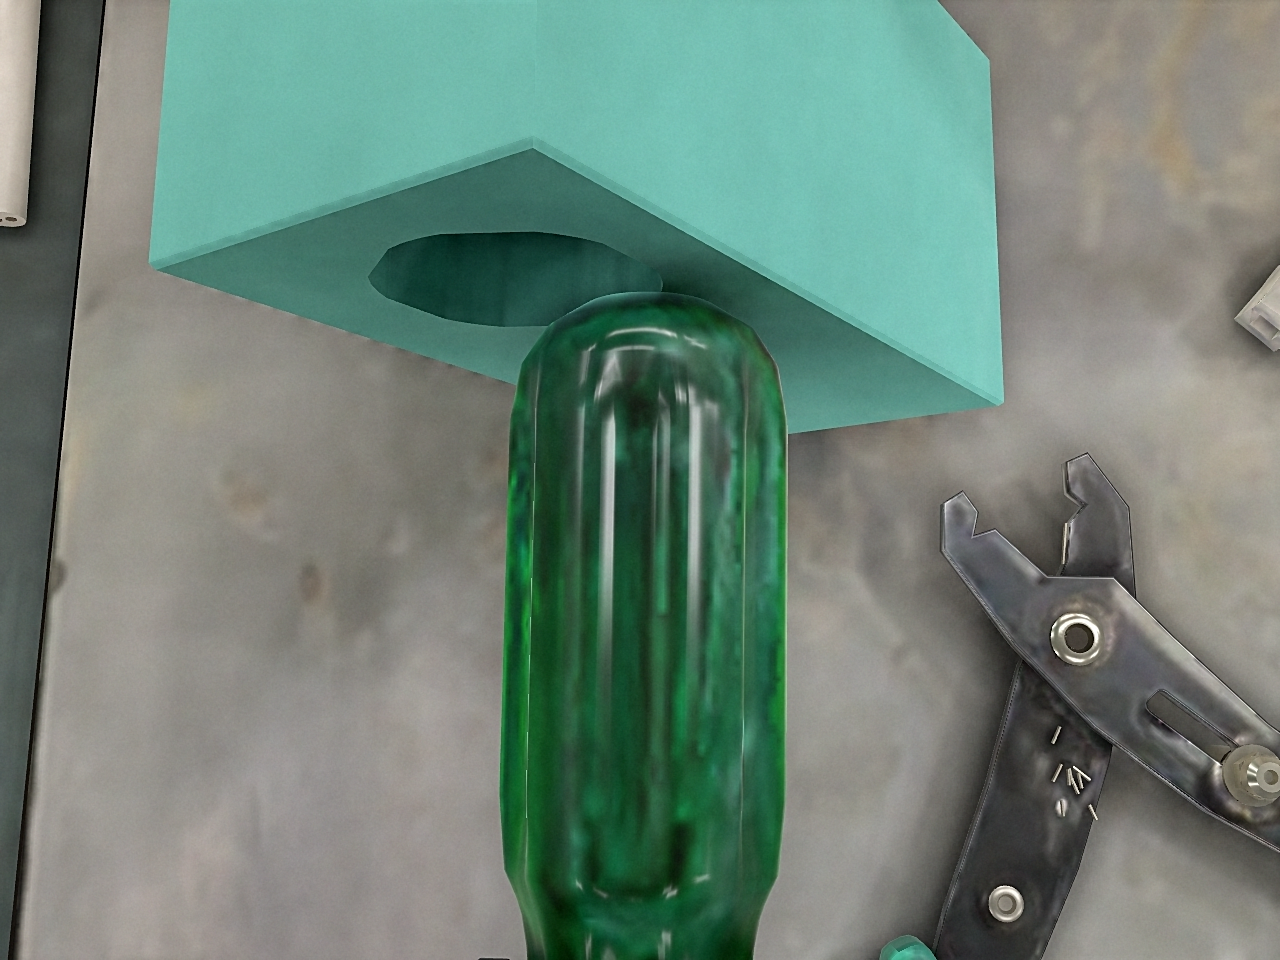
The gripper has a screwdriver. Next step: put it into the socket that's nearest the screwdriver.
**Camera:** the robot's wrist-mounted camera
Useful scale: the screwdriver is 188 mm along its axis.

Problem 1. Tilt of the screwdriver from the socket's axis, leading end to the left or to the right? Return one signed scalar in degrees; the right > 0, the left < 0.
0

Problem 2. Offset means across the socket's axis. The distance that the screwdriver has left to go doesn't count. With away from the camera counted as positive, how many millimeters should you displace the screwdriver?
-1.2 mm

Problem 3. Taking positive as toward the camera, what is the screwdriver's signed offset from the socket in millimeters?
-1.2 mm

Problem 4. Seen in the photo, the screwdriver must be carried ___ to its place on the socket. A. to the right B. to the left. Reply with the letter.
B

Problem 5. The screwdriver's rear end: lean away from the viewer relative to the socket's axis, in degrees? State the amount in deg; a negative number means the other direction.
1

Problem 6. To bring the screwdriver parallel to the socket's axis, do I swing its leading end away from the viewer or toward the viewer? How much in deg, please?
Away, 1°
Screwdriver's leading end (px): (650, 304)
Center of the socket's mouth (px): (516, 284)
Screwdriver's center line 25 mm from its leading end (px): (646, 588)
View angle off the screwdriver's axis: 72°
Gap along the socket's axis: 1.1 mm
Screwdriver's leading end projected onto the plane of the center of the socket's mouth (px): (650, 292)
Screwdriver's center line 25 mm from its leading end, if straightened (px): (648, 587)
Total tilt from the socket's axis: 1°
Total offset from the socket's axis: 11.8 mm
